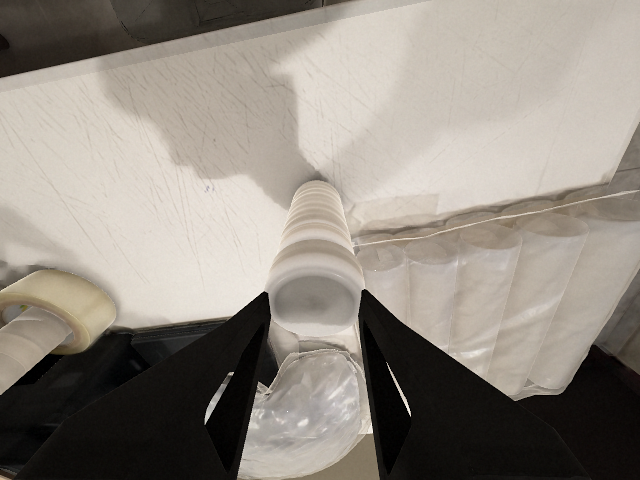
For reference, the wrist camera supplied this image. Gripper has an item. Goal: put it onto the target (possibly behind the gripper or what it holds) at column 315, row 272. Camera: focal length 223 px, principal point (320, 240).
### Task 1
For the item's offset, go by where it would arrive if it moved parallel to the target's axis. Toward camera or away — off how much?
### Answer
4.6 mm toward the camera.

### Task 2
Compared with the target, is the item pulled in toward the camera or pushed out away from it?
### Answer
Pulled in

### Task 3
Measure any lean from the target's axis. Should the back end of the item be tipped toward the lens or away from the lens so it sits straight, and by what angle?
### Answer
Toward the lens, 2°

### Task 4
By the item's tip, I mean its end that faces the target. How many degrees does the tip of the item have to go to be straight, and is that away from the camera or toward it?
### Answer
2°, away from the camera

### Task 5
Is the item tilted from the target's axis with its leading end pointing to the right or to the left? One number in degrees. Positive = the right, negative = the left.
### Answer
1

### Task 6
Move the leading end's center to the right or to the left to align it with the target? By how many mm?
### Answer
0.6 mm left

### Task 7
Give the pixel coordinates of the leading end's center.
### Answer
(316, 278)

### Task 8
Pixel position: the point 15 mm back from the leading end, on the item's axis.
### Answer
(314, 298)

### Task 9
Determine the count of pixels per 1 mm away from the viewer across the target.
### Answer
1.3

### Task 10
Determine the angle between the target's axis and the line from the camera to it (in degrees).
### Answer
37

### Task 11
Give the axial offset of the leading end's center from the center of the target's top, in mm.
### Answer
12.3

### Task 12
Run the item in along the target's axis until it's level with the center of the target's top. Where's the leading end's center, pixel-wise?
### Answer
(316, 266)
